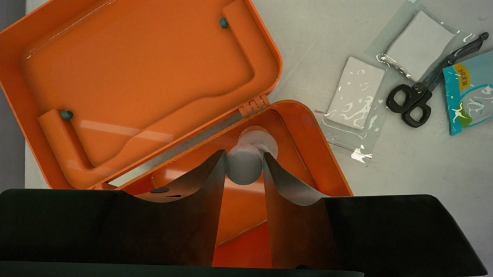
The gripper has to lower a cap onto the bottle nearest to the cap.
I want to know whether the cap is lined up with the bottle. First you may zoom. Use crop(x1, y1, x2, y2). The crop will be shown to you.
crop(200, 100, 300, 200)
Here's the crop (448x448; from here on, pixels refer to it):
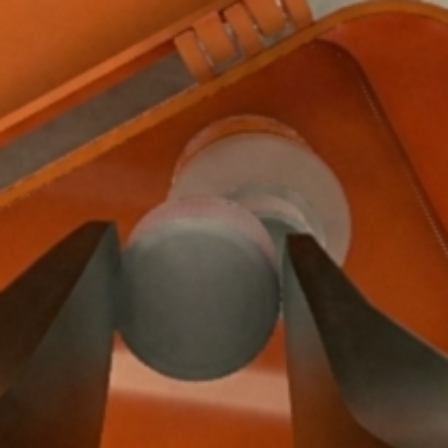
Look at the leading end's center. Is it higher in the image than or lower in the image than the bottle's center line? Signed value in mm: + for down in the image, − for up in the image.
-4
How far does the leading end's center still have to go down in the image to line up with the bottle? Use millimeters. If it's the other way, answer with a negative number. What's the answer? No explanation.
4
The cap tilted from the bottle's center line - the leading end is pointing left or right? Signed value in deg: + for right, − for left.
1
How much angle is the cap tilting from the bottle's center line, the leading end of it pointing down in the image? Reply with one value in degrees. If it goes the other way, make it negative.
0
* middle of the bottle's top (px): x=265, y=266
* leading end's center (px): x=199, y=271
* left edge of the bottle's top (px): x=207, y=266
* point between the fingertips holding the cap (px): x=195, y=214
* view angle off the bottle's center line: 14 deg
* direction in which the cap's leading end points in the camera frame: [0.03, -0.13, 0.99]
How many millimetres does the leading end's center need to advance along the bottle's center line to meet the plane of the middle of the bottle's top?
Hard to tell when looking along the axis: probably 13 to 33 mm. A side view would help.
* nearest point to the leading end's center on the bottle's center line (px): x=271, y=291
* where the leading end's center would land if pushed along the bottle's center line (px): x=201, y=248
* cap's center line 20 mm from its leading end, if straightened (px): x=198, y=303
